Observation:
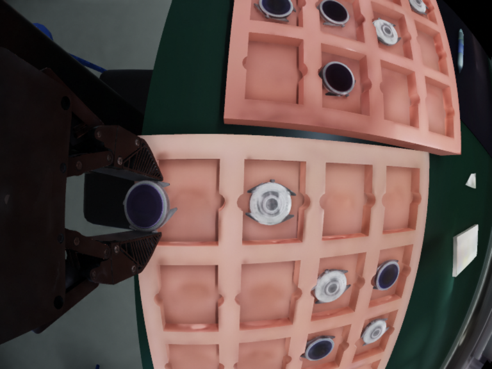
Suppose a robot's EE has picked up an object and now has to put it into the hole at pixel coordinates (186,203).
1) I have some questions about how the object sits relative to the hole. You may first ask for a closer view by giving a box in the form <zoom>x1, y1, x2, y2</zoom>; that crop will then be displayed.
<zoom>0, 50, 250, 300</zoom>
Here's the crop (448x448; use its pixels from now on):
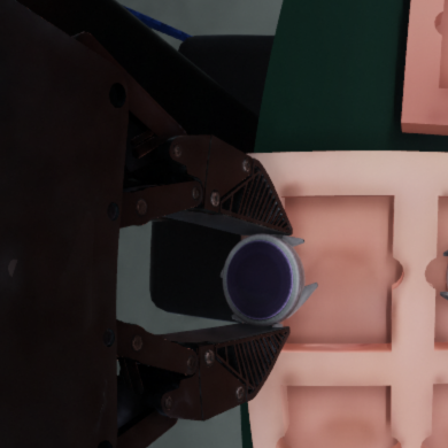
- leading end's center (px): [268, 280]
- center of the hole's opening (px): [333, 276]
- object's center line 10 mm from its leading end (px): [258, 279]
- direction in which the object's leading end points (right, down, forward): [0.11, 0.11, 0.99]
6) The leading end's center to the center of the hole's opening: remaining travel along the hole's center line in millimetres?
Can't tell exactly from nearly end-on: about 10 to 33 mm. A look from the side would settle it.
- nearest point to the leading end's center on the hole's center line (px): [329, 281]
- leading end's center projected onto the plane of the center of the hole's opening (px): [276, 275]
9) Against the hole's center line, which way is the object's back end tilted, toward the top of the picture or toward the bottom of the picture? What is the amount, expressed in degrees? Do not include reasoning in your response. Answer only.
up, 10°
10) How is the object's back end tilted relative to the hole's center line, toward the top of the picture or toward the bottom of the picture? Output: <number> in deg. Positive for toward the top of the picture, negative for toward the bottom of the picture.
10
